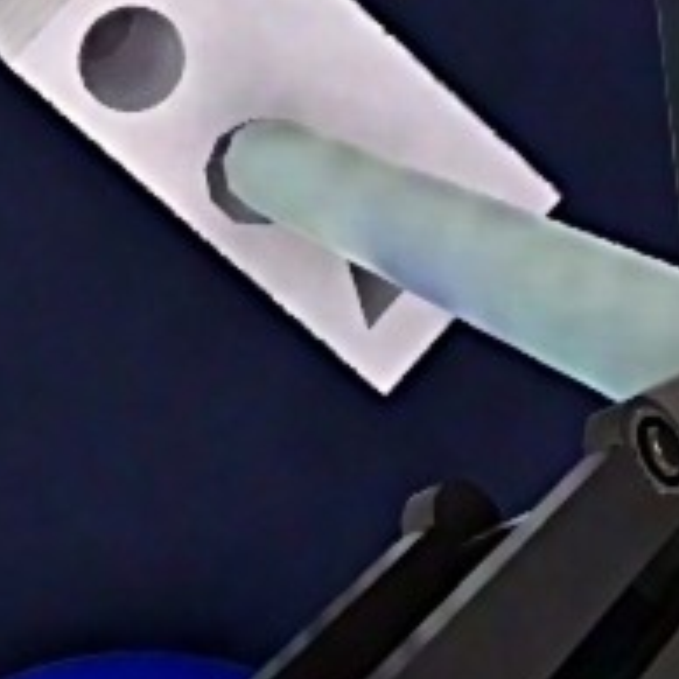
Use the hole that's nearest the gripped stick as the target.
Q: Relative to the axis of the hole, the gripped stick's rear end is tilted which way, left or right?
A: Right
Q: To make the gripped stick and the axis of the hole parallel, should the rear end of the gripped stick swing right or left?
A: Left
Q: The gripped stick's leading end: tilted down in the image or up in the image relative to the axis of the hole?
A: Down
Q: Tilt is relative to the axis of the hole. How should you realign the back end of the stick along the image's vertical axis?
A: Tilt it down
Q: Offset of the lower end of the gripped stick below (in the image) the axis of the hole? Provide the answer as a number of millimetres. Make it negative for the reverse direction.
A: -2.7
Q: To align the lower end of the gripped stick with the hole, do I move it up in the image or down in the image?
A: Down
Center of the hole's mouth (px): (258, 172)
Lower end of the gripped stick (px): (268, 163)
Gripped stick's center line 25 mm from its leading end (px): (331, 191)
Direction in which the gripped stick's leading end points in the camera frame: [-0.29, -0.08, 0.95]
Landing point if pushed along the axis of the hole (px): (257, 153)
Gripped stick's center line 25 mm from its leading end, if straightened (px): (316, 206)
